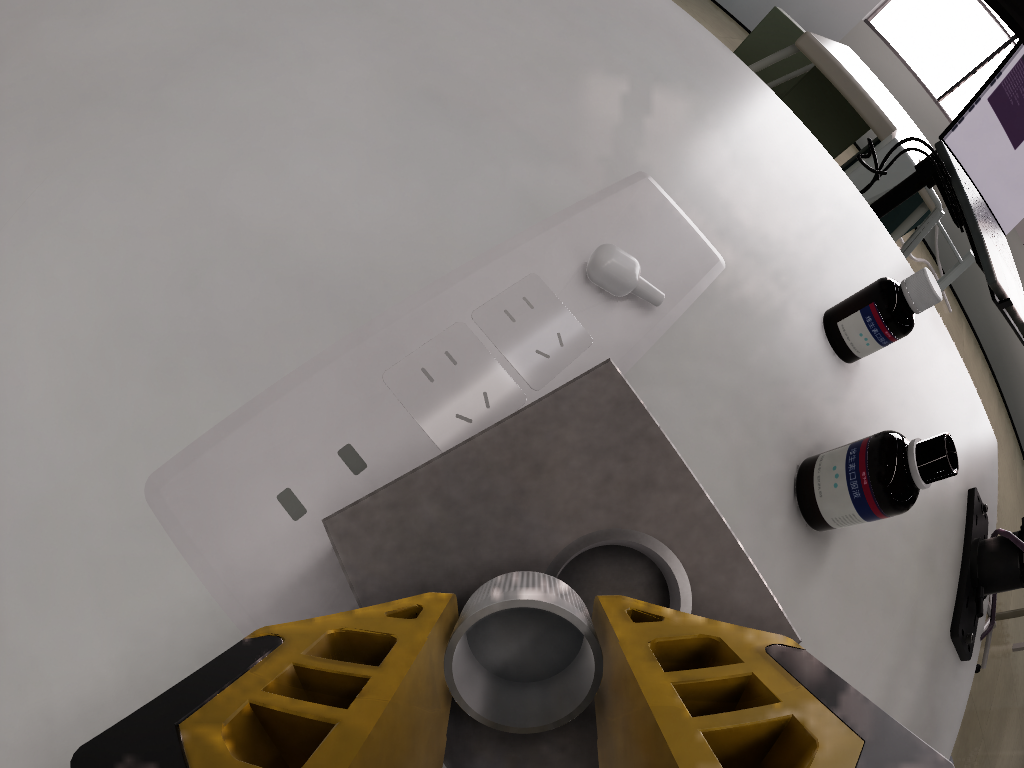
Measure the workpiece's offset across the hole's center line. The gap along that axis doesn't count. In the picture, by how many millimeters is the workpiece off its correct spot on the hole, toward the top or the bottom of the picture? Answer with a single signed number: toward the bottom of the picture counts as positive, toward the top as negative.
+4.7 mm
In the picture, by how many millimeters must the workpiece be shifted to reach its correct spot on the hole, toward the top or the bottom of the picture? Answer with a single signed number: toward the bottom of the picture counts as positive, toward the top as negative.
-4.7 mm
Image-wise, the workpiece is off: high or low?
Low
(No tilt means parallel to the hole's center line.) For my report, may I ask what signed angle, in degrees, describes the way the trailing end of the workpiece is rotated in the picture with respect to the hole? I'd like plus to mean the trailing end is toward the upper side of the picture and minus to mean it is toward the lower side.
-18°
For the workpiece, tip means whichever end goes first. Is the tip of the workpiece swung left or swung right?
It's swung left.
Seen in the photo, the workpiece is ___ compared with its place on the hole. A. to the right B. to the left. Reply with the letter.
B
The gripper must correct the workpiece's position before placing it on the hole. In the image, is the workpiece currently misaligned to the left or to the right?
To the left
